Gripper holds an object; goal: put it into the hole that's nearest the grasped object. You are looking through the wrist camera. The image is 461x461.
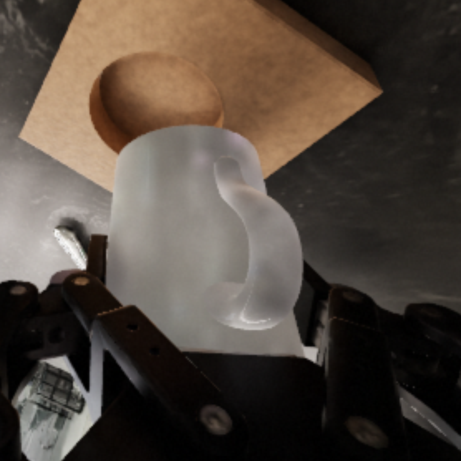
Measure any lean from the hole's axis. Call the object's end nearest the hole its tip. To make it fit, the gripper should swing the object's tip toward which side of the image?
Right
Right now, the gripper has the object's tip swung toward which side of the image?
Left
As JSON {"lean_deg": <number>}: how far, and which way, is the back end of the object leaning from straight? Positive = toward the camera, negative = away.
{"lean_deg": -18}
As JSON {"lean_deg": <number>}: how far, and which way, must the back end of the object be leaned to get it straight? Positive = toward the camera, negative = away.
{"lean_deg": 18}
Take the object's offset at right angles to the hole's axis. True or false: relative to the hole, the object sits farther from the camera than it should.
True
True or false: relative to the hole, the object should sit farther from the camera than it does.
False
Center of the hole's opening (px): x=152, y=116
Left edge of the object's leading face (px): x=116, y=159
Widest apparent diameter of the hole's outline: 136 px
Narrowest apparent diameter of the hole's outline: 114 px
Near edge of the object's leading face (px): x=206, y=123
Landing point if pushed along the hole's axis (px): x=191, y=129
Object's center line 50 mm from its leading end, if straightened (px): x=166, y=247
